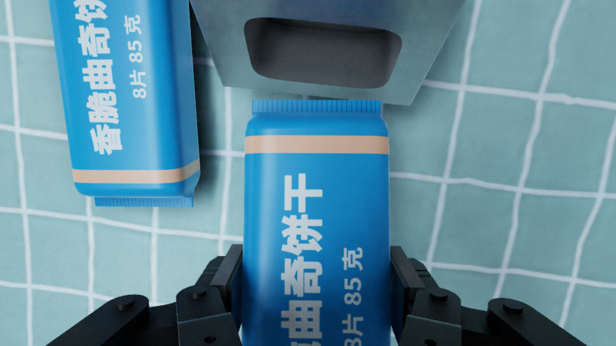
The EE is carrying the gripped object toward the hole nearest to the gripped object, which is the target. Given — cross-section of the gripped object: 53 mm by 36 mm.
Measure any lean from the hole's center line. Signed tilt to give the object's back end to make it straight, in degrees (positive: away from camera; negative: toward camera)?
-15°
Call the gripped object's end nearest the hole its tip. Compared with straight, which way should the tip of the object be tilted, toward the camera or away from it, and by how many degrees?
Away from the camera, 15°
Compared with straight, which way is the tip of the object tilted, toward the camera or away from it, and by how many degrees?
Toward the camera, 15°
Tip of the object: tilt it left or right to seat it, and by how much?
Right by 7°
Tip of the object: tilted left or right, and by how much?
Left by 7°
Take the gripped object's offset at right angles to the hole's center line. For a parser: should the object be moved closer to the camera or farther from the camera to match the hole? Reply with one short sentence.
It should be moved closer to the camera.
